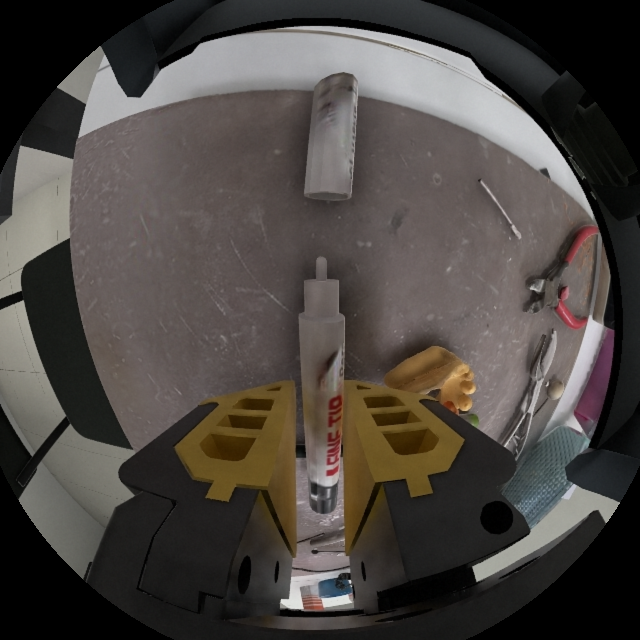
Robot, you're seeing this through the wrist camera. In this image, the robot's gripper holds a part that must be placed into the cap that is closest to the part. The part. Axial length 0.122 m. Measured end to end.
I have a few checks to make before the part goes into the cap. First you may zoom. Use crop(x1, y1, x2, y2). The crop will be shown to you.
crop(220, 160, 440, 380)
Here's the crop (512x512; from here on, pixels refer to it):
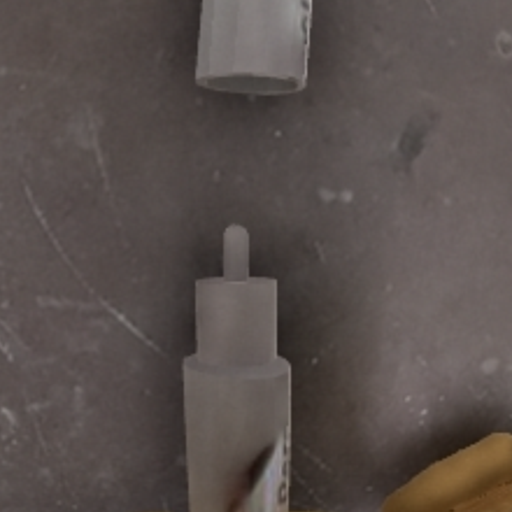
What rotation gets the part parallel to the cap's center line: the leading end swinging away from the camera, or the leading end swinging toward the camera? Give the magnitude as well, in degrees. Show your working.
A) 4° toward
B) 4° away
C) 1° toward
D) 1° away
If it were straight, the part would be seen about 93° from end-on
It's seen about 89° from end-on
Its rear end leans 93 - 89 = 4° toward the camera, so its leading end points away from the camera
Answer: A
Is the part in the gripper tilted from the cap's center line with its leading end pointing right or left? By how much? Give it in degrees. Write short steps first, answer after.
Leading end at (235, 224)
30 mm back along its center line: (237, 436)
If it were straight, that would be at (218, 430)
The difference has a component of 19.4 px right
At about 6.84 px/mm, that's 19.4 / 6.84 = 2.8 mm
Its rear end leans asin(2.8 / 30) = 5° that way, so its leading end points left
Answer: left, 5°
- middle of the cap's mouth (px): (250, 83)
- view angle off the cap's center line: 79°
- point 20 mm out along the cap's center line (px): (238, 224)
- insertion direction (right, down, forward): [0.08, -0.95, -0.32]
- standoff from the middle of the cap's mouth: 19.8 mm
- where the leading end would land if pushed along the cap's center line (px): (248, 79)
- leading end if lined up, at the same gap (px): (238, 223)
